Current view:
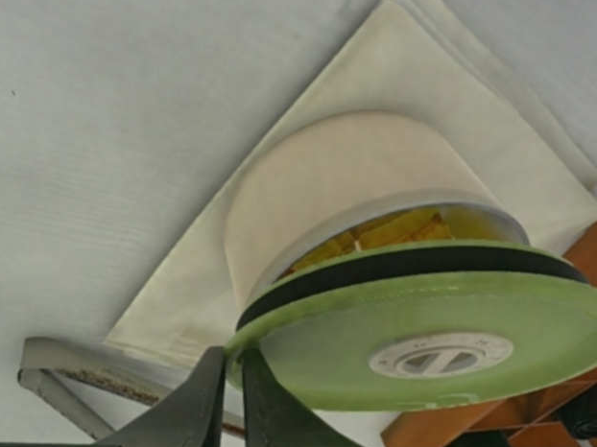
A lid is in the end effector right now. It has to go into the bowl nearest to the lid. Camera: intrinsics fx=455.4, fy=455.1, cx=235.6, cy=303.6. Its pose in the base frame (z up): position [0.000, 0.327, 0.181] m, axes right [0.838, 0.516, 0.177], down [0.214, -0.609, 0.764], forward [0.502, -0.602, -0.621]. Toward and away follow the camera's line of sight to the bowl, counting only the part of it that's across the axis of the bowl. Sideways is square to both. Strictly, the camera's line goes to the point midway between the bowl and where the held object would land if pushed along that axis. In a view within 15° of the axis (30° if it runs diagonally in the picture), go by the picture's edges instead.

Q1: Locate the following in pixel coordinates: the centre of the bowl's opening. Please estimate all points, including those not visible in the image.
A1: (383, 316)
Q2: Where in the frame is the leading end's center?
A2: (394, 327)
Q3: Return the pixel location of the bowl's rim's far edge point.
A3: (409, 368)
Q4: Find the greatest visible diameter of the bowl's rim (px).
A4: 293
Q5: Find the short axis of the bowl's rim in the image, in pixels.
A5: 150
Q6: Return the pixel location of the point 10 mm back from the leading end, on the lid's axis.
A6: (398, 355)
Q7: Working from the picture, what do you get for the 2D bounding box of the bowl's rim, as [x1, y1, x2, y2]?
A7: [249, 207, 524, 386]
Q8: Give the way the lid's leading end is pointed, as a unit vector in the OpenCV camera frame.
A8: [0.01, -0.90, 0.44]
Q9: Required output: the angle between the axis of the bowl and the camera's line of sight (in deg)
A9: 59
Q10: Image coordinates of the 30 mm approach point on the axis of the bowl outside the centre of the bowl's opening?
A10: (414, 380)
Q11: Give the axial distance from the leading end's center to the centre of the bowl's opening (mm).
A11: 20
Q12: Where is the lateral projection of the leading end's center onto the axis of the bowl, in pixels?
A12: (403, 357)
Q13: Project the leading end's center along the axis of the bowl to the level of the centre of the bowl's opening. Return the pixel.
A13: (372, 283)
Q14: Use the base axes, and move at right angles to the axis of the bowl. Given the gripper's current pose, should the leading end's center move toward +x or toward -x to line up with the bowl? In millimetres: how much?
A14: 20 mm +x
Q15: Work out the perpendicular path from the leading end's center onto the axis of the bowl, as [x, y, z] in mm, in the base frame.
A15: [19.9, -13.5, 0.0]
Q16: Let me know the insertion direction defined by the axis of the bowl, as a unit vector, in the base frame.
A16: [0.00, 0.00, -1.00]
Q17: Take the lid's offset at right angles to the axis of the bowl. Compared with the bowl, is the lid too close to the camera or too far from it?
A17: Too close
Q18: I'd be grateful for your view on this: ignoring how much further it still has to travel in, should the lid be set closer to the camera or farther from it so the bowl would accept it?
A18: farther
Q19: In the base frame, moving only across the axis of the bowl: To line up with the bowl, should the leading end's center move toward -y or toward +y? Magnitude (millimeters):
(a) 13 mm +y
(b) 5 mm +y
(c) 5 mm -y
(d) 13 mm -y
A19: d
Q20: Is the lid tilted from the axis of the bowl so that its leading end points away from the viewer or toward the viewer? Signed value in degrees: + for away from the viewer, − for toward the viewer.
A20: -7
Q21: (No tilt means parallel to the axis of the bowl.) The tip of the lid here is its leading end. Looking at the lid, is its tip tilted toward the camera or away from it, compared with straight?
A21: toward
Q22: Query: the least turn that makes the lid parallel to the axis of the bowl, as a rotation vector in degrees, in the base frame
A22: [-17, 2, 0]
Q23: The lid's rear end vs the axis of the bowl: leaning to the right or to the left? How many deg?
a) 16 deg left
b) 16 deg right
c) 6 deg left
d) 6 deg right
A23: a
